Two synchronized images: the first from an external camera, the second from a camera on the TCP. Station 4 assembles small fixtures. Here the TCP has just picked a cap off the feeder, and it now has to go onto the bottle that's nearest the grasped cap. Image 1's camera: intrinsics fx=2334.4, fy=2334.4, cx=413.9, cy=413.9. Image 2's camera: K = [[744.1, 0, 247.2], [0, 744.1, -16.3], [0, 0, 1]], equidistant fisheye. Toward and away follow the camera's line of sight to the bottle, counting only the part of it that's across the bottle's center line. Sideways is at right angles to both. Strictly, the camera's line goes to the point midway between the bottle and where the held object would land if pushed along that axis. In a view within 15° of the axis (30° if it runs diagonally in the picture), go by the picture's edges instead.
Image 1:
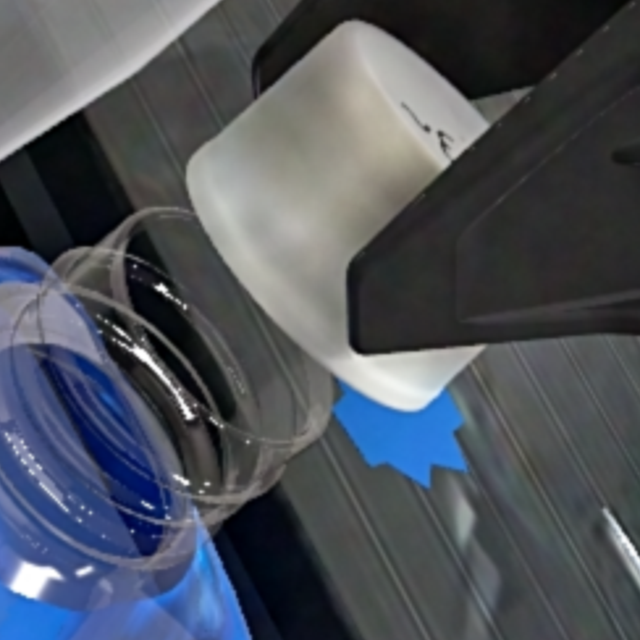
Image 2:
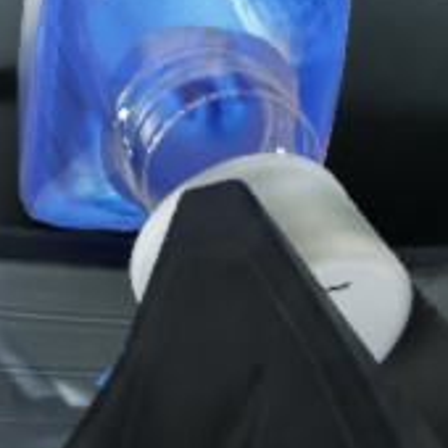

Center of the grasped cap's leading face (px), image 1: (309, 282)
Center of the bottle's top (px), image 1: (229, 324)
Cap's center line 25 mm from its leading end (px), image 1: (459, 141)
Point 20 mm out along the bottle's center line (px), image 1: (345, 229)
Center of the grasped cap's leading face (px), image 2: (242, 248)
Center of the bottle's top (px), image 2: (234, 176)
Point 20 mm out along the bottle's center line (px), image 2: (271, 225)
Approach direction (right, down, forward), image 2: [-0.30, -0.13, 0.95]
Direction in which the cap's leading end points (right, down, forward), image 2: [-0.38, -0.35, 0.85]
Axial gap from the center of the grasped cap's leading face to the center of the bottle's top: 5.1 mm
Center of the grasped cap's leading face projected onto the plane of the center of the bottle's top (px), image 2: (234, 235)
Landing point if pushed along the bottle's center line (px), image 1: (281, 305)

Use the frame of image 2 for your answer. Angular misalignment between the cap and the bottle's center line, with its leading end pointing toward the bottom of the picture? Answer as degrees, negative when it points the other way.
-13

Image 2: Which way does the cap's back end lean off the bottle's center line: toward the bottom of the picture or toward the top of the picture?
Down

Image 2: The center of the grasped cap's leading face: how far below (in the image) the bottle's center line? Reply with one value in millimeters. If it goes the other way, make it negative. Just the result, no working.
11.7

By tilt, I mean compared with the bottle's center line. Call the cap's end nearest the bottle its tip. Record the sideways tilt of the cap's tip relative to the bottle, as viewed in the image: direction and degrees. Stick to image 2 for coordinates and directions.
Left, 6°
